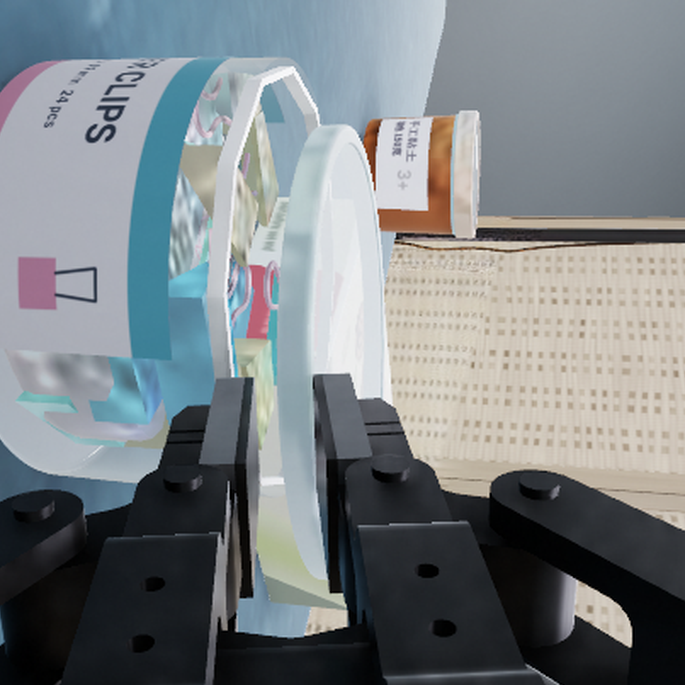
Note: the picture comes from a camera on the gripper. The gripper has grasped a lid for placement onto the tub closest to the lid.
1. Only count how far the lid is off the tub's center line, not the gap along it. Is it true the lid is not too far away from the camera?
No
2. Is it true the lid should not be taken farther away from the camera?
Yes
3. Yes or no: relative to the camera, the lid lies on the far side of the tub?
Yes
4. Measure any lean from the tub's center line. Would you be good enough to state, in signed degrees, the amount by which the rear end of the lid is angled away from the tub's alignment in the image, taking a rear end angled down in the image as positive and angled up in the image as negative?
-2°
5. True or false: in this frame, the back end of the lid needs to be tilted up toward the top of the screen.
False
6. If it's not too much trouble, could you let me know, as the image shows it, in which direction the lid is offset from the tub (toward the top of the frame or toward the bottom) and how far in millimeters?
Toward the bottom of the frame, 15.1 mm
